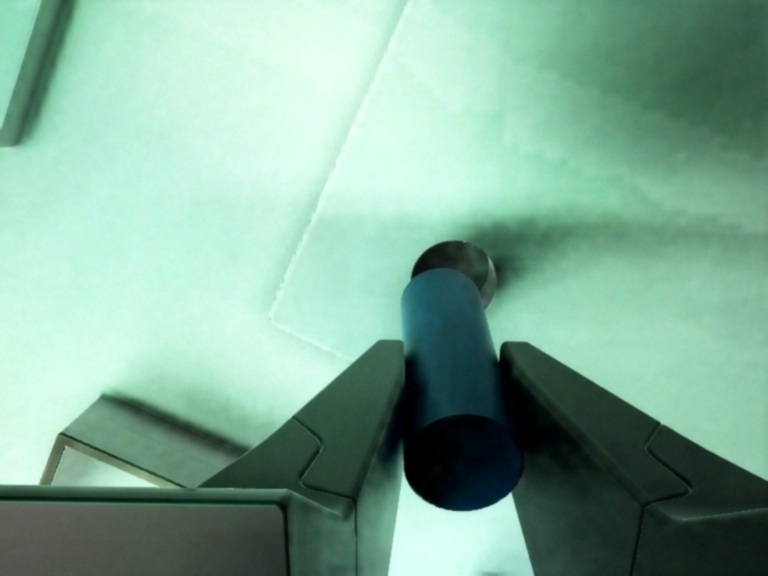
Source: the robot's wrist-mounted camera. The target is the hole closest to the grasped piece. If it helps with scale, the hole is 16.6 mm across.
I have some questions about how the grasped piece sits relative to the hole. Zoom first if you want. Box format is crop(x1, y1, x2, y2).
crop(250, 200, 610, 560)
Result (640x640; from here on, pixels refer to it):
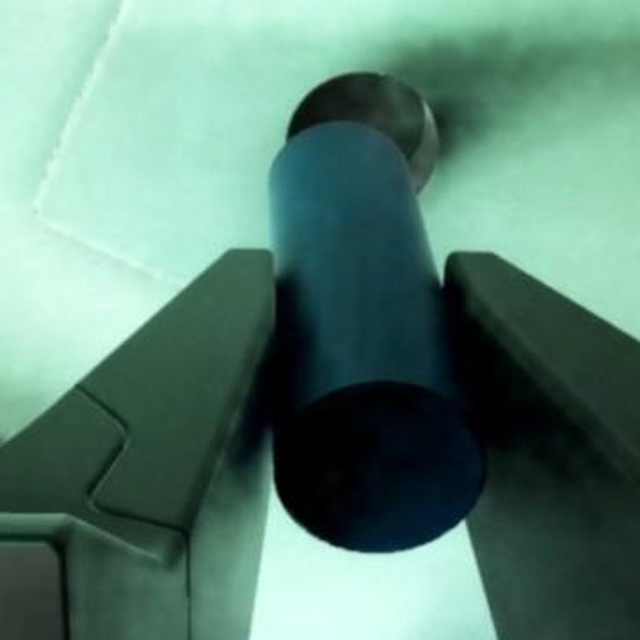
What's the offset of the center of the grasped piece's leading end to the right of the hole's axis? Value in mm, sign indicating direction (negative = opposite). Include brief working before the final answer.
Leading end at (338,185), hole at (361,146)
Gap along the axis ≈ 4.1 mm
Pushed straight in, it lands at (337,175)
Its miss has a component of 23.6 px left
Scale that way ≈ 8.94 px/mm
Offset = 23.6 / 8.94 = 2.6 mm
Final answer: -2.6
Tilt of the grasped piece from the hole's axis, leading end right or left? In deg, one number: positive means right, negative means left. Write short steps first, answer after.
Leading end at (338,185)
30 mm back along its center line: (360,333)
If it were straight, that would be at (351,280)
The difference has a component of 10.8 px right
At about 11.6 px/mm, that's 10.8 / 11.6 = 0.9 mm
Its tail end leans asin(0.9 / 30) = 2° that way, so its leading end points left
Final answer: -2
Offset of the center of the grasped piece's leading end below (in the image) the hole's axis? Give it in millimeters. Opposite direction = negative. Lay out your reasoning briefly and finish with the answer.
Leading end at (338,185), hole at (361,146)
Gap along the axis ≈ 4.1 mm
Pushed straight in, it lands at (337,175)
Its miss has a component of 29.5 px toward the bottom of the picture
Scale that way ≈ 8.63 px/mm
Offset = 29.5 / 8.63 = 3.4 mm
Final answer: 3.4
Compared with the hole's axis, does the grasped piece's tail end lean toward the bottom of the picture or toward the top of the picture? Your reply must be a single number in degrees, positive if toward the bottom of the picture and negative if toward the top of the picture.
10
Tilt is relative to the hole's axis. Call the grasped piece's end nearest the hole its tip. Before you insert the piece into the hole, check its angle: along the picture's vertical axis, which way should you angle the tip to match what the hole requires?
Down
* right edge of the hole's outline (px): (438,147)
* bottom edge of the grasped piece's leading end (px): (336,248)
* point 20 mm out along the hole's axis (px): (373,196)
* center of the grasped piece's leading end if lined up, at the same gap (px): (363,155)
